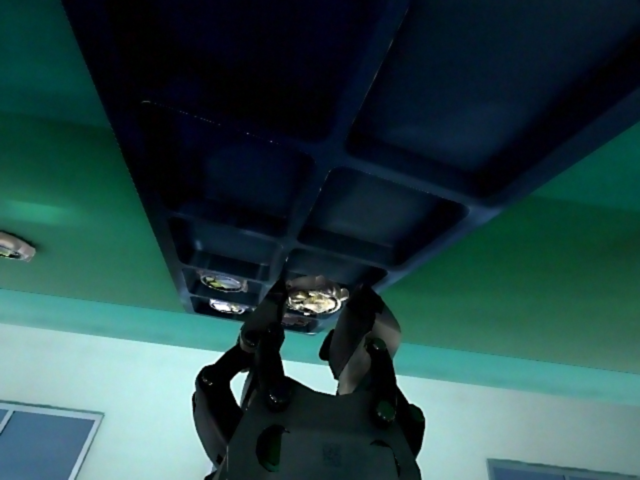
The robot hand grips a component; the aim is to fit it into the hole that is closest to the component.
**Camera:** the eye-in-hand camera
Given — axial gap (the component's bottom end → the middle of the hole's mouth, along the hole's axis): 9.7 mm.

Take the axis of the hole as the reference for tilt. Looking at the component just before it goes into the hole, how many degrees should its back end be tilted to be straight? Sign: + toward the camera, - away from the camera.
-7°
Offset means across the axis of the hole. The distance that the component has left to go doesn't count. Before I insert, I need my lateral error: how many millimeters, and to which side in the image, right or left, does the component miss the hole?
8 mm, left
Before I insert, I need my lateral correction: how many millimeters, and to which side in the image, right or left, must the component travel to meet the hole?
8 mm, right
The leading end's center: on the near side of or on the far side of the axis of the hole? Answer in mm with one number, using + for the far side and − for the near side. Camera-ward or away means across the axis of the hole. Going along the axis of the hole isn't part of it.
-2
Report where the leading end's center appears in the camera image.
[314, 289]
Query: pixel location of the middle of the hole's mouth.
[327, 278]
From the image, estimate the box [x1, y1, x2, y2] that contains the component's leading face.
[287, 274, 341, 301]
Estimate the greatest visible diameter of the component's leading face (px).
54
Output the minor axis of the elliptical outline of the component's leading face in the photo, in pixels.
26
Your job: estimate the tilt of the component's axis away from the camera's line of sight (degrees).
61
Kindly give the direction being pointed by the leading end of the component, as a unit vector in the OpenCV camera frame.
[0.09, -0.77, 0.63]
